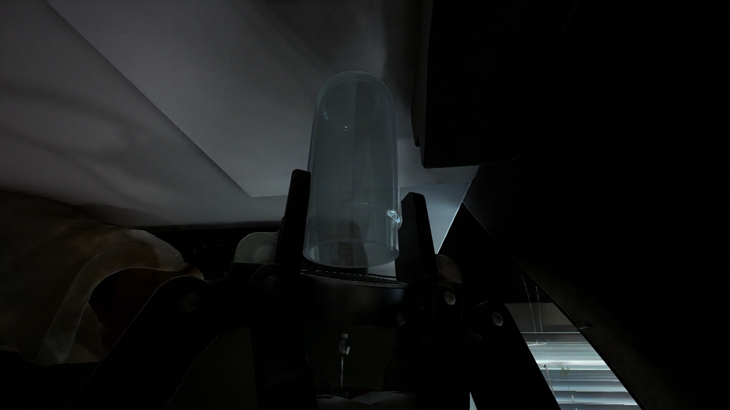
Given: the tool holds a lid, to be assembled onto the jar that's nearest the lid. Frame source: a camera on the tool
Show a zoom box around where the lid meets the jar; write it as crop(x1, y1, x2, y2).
crop(290, 180, 490, 380)
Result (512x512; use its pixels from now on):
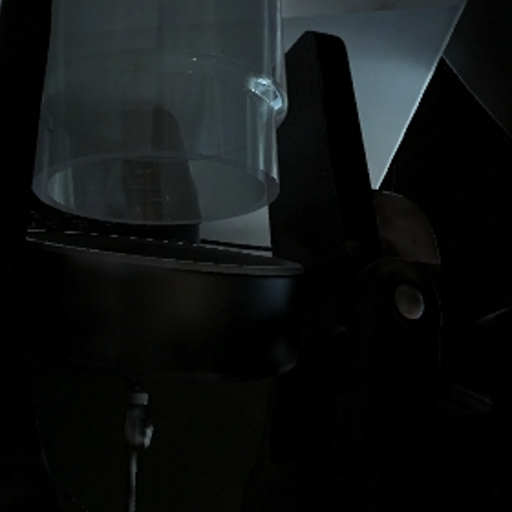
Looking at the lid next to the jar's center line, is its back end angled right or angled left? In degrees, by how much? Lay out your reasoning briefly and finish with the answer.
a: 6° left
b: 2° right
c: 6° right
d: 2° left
Leading end at (154, 247)
10 mm back along its center line: (146, 317)
If it were straight, that would be at (153, 317)
The difference has a component of 6.9 px left
At about 6.91 px/mm, that's 6.9 / 6.91 = 1.0 mm
Its back end leans asin(1.0 / 10) = 6° that way, so its leading end points right
Final answer: a
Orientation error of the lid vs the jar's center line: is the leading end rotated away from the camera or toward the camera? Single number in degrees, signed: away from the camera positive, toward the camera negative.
-16
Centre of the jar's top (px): (156, 194)
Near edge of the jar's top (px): (157, 150)
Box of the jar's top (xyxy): [33, 150, 280, 225]
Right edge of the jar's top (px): (278, 195)
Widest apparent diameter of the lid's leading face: 303 px
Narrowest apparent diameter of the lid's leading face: 19 px
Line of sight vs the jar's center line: 73°
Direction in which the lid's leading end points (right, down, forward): [0.11, -0.97, 0.21]
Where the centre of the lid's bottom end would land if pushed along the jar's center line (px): (156, 192)
